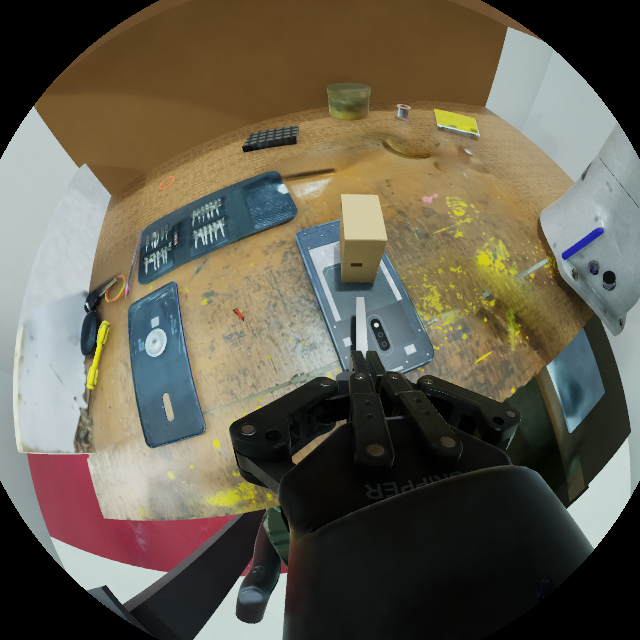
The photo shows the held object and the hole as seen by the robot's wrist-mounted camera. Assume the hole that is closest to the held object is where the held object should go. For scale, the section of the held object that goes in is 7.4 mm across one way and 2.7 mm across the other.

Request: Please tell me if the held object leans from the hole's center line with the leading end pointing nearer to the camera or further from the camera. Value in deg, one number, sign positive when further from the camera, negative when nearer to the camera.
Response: -2
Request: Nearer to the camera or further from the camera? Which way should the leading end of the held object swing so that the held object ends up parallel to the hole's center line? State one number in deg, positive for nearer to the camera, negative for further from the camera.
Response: -2
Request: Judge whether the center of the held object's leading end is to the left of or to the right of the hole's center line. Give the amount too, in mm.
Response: 1 mm right
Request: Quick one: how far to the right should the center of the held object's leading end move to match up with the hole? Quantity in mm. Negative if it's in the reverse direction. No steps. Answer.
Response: -1
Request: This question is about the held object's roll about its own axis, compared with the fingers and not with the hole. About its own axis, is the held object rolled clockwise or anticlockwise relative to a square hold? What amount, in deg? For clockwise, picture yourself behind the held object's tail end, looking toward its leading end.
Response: Can't tell exactly from this view: probably between 1° clockwise and 46° anticlockwise. A closer look or another angle would help.
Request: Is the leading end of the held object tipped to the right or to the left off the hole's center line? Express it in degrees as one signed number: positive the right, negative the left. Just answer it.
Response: 1
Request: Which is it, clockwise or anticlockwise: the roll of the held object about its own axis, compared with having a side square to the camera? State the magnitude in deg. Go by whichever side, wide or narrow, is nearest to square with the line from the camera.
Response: Can't tell exactly from this view: somewhere between 34° clockwise and 13° anticlockwise. A closer look or another angle would help.
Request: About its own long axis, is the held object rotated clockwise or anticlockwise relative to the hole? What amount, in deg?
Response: Unclear from this view: somewhere between 17° clockwise and 30° anticlockwise. A closer look or another angle would help.
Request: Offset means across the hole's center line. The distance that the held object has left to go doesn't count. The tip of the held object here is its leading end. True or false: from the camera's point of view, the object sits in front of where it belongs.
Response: False
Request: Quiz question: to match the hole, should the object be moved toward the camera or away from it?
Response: Toward it
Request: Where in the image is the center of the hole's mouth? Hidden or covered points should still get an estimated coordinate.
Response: [356, 264]
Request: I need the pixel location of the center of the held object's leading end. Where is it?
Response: [360, 297]
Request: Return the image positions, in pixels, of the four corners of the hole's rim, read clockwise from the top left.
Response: [351, 263], [362, 263], [362, 266], [350, 266]
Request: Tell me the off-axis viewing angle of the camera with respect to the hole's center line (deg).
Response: 57
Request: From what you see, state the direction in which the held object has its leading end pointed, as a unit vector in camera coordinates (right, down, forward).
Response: [0.02, -0.95, 0.31]
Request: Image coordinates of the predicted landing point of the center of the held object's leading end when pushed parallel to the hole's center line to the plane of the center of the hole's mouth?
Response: [357, 266]
